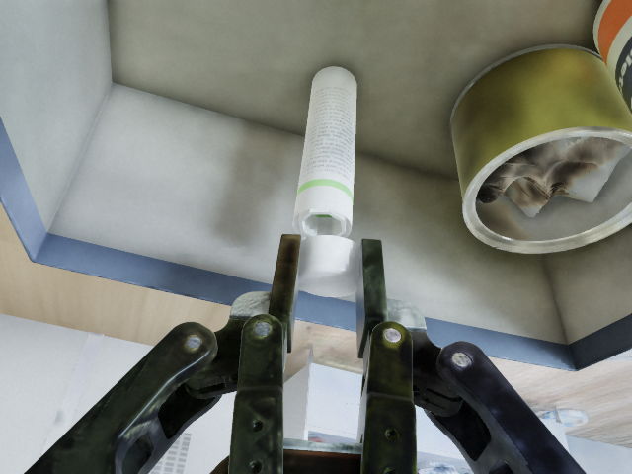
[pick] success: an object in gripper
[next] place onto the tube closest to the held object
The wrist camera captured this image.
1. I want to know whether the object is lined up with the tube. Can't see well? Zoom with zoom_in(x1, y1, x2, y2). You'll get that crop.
zoom_in(250, 180, 380, 310)
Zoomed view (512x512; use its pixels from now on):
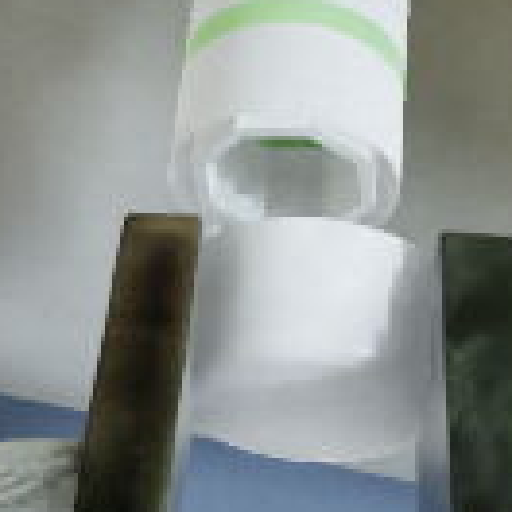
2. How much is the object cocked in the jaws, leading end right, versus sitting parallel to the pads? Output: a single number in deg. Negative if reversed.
1
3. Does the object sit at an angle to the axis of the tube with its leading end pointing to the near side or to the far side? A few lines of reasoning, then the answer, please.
Leading end at (314, 281)
10 mm back along its center line: (307, 375)
If it were straight, that would be at (309, 370)
The difference has a component of 5.6 px to the far side
At about 5.82 px/mm, that's 5.6 / 5.82 = 1.0 mm
Its rear end leans asin(1.0 / 10) = 6° that way, so its leading end points to the near side
So: Near side
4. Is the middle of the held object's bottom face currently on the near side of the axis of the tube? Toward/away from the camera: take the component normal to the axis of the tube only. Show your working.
Leading end at (314, 281), tube at (283, 185)
Gap along the axis ≈ 15.0 mm
Pushed straight on, it lands at (322, 160)
Its miss has a component of 28.0 px to the near side
Scale that way ≈ 6.16 px/mm
Offset = 28.0 / 6.16 = 4.5 mm
So: Yes
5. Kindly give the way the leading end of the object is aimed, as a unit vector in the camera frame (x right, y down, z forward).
[0.08, -0.85, 0.52]
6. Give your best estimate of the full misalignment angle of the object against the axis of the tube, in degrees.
6 degrees
